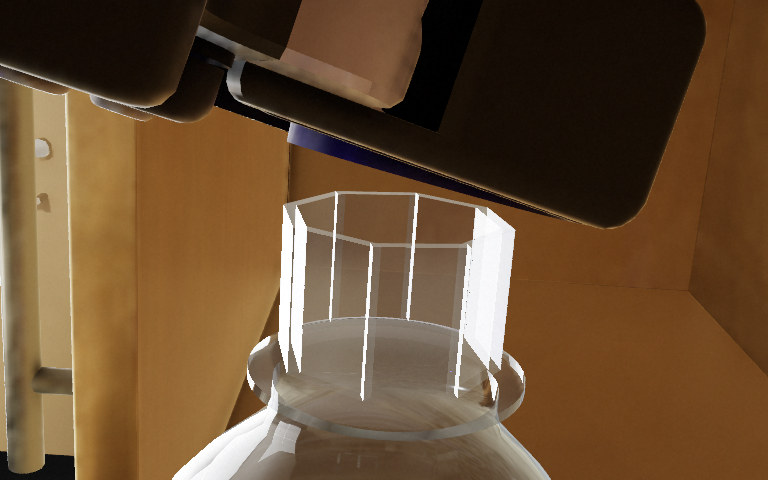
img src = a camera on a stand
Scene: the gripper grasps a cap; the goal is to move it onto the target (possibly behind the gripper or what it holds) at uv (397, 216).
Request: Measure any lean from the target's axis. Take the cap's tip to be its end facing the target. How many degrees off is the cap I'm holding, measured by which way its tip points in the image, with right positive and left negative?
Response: -12°
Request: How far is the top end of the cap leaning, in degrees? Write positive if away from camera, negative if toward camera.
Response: +11°
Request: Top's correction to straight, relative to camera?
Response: 11° toward the camera.
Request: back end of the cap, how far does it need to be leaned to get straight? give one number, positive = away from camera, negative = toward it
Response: -11°
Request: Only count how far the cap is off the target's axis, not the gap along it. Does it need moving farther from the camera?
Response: Yes.
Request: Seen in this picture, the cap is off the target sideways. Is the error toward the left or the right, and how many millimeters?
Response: Toward the right, 3 mm
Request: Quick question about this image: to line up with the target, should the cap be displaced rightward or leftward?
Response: It should be displaced leftward.
